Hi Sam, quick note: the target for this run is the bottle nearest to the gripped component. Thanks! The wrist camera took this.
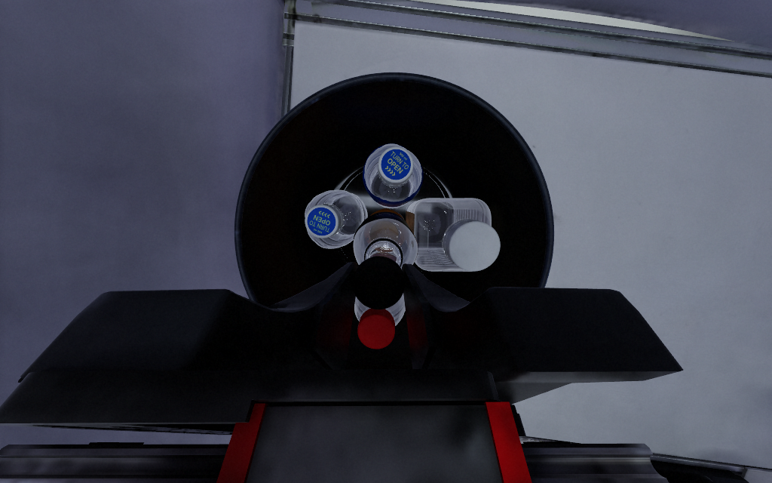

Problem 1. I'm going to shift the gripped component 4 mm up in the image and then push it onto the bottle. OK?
Not yet. Swing the gripped component's tail end 12° down in the image, pivoting on its leading end. Then make that move, and slide it straight on.
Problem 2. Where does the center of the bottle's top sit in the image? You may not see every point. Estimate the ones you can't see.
(382, 261)
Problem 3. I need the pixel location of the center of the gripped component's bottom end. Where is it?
(379, 280)
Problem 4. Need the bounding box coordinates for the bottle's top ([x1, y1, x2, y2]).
[366, 244, 399, 277]
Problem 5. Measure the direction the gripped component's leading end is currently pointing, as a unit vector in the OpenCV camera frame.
[0.00, 0.06, 1.00]
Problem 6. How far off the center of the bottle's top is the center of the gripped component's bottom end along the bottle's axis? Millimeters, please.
Can't tell exactly from nearly end-on: about 19 to 37 mm. A side view would help.
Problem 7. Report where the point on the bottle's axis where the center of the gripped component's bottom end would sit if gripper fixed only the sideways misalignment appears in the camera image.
(380, 273)
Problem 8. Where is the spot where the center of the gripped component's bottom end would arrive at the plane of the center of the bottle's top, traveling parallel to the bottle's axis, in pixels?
(381, 266)
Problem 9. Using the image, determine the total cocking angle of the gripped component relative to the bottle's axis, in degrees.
12°
